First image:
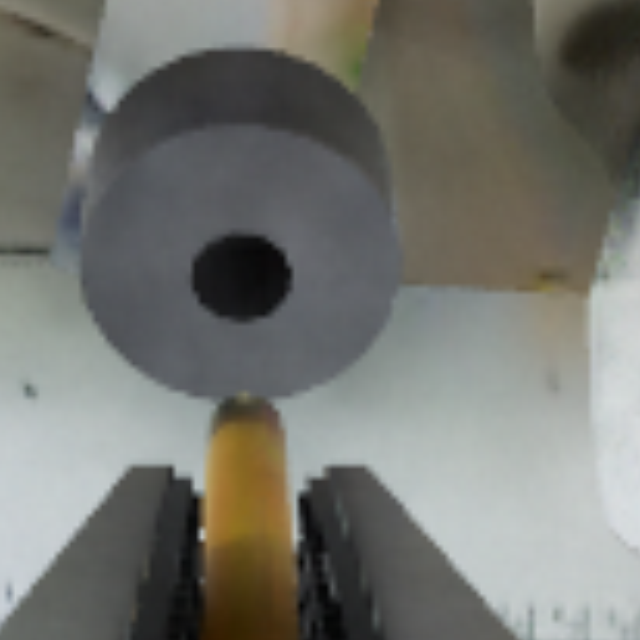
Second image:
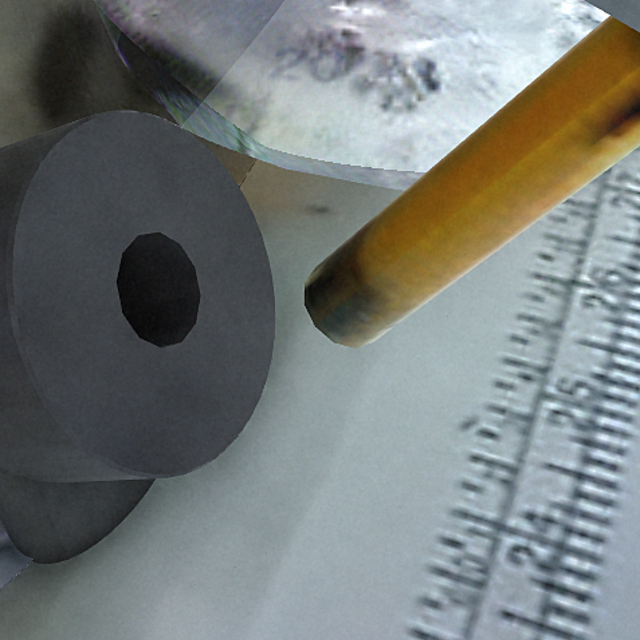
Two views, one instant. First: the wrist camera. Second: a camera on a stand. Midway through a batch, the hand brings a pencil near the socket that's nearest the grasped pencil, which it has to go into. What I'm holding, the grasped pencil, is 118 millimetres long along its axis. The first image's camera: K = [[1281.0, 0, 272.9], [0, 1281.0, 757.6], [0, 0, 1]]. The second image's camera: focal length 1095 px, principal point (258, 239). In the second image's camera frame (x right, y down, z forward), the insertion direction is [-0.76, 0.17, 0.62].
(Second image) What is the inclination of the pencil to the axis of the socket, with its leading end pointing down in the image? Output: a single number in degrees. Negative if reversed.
19.0
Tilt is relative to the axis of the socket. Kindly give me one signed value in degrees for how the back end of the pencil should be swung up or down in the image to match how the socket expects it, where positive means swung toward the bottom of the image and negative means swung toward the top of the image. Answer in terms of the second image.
+19.0°
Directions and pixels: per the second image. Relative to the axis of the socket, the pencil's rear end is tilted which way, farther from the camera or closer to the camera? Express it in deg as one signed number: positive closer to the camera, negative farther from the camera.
18.1
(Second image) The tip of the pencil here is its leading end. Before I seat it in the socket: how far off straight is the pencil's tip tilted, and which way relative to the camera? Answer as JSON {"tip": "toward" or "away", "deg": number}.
{"tip": "away", "deg": 18.1}
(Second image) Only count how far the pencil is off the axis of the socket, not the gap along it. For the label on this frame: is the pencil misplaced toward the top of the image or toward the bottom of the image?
Bottom
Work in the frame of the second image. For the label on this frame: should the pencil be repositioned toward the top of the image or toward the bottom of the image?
Top
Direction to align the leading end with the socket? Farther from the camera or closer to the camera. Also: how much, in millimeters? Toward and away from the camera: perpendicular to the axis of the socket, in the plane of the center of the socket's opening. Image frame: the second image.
closer, 6 mm
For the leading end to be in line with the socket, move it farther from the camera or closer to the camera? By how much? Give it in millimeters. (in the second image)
closer, 6 mm
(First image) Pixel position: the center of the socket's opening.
(241, 278)
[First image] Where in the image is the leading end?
(245, 430)
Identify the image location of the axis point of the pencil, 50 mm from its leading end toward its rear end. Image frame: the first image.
(248, 552)
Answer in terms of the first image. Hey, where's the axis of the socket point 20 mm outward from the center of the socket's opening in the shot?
(242, 364)
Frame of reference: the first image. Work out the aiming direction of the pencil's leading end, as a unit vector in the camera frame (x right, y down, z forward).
[-0.03, -0.50, 0.87]
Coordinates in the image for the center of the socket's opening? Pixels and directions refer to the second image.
(160, 289)
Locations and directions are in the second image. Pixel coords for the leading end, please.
(339, 308)
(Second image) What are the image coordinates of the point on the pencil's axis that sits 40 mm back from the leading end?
(549, 141)
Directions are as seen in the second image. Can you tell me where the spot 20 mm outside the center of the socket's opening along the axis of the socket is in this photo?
(275, 266)
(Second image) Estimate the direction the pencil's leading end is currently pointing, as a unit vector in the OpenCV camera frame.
[-0.45, 0.45, 0.77]
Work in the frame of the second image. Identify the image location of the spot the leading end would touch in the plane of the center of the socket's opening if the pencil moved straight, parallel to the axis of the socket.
(200, 330)
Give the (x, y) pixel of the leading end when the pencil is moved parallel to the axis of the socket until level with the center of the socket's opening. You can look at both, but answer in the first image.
(244, 328)
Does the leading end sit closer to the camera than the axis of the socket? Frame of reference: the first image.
no
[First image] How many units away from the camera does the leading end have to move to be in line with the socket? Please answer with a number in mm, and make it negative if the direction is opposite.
-9
